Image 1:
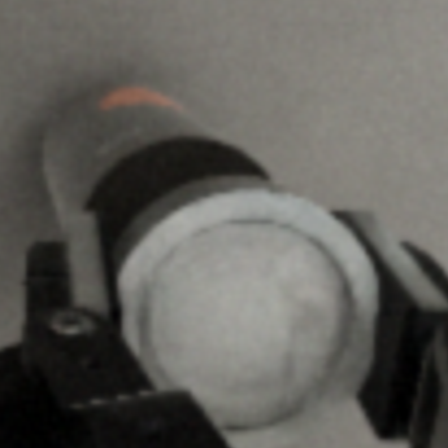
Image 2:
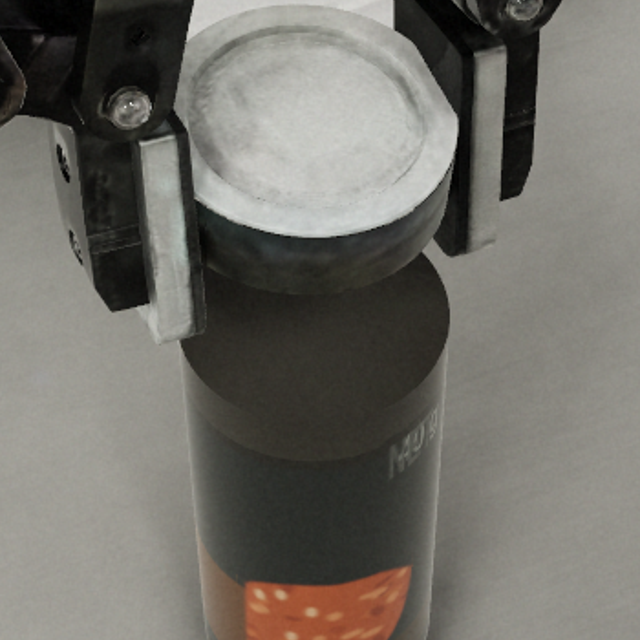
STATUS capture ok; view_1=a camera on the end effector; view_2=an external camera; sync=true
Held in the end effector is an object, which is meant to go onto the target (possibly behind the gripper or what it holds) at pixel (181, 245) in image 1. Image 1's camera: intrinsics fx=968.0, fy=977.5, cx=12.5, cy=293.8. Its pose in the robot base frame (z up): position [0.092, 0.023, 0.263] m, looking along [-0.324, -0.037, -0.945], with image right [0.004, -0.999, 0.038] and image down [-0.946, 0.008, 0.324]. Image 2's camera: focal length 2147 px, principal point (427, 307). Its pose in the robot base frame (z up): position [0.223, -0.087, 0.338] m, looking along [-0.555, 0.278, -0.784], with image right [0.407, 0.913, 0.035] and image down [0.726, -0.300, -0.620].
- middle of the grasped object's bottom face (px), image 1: (226, 303)
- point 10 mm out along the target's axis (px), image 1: (193, 261)
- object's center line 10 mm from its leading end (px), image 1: (239, 322)
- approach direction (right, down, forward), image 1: [-0.04, -0.32, 0.95]
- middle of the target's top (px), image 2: (313, 312)
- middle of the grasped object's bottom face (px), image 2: (300, 176)
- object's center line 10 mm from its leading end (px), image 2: (305, 128)
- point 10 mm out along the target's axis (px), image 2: (313, 269)
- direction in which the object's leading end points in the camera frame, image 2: [-0.11, 0.60, 0.79]
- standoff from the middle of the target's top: 29.4 mm
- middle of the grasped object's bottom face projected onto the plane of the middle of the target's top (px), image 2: (303, 310)
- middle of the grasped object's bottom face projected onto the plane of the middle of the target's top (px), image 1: (188, 250)

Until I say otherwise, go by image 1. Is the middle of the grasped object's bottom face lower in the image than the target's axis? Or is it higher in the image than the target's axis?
lower

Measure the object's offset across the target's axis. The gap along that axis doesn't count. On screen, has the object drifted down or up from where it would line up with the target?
Down

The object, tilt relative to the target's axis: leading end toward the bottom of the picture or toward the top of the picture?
down

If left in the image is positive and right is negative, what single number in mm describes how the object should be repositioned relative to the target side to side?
+1.3 mm

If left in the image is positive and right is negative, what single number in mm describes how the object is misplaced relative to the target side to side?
-1.3 mm

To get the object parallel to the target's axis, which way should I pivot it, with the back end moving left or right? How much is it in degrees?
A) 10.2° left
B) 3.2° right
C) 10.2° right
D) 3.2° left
B

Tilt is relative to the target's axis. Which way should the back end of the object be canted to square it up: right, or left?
It should be canted right.

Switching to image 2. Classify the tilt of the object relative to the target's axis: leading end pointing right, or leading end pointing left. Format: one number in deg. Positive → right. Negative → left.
-4.1

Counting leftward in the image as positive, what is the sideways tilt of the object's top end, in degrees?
-4.1°
